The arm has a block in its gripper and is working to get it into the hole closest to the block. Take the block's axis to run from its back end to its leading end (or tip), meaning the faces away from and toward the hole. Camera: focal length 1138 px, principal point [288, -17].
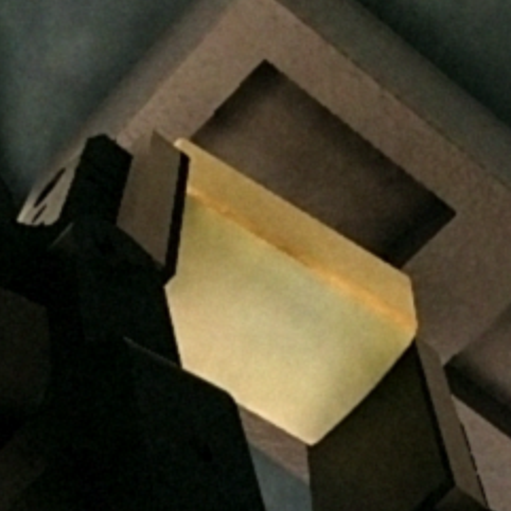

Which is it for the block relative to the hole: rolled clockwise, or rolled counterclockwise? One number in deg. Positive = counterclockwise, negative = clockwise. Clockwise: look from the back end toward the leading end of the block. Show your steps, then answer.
Across its leading end, its midline runs from [137, 193] to [362, 329]
Matched to the hole, that would run from [146, 182] to [353, 339]
So it's rolled about 7° counterclockwise
Answer: +7
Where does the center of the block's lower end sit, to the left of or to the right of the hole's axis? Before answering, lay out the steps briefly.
Leading end at [252, 262], hole at [308, 193]
Gap along the axis ≈ 22.5 mm
Pushed straight in, it lands at [258, 190]
Its miss has a component of 50.8 px left
Scale that way ≈ 5.88 px/mm
Offset = 50.8 / 5.88 = 8.6 mm
Answer: left
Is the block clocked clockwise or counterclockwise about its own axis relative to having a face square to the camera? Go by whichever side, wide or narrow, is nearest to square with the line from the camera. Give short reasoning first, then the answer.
Across its leading end, its midline runs from [137, 193] to [362, 329]
Square to the camera, that would run from [117, 251] to [386, 274]
So it's rolled about 29° clockwise
Answer: clockwise
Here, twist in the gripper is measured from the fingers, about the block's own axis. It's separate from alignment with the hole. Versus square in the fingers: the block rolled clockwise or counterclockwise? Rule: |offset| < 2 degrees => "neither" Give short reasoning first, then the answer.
Across its leading end, its midline runs from [137, 193] to [362, 329]
Square in the fingers, that would run from [147, 181] to [352, 340]
So it's rolled about 7° counterclockwise
Answer: counterclockwise
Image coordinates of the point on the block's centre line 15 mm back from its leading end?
[247, 320]
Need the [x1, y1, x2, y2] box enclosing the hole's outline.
[158, 58, 458, 317]
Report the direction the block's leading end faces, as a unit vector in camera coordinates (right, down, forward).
[0.02, -0.30, 0.95]
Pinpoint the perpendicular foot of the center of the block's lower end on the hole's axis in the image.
[309, 265]
